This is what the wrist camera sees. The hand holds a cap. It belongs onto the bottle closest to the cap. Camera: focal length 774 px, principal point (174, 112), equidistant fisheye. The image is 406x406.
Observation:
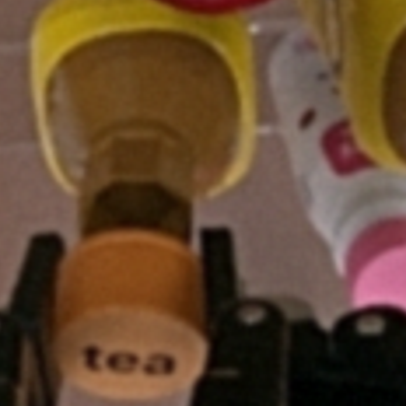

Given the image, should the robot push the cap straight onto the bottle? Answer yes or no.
No. Tilt the cap's back end 2° to the left and 11° toward the viewer, pivoting on its leading end. Move the cap 8.6 mm toward the viewer. Then guide it straight on.
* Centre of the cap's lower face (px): (132, 277)
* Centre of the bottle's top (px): (135, 223)
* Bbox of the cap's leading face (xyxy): [58, 225, 207, 322]
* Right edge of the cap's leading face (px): (207, 281)
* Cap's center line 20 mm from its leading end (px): (130, 355)
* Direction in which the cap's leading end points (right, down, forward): [-0.02, -0.61, 0.80]
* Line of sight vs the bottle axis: 34°
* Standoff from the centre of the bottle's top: 7.3 mm
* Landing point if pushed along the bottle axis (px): (134, 256)
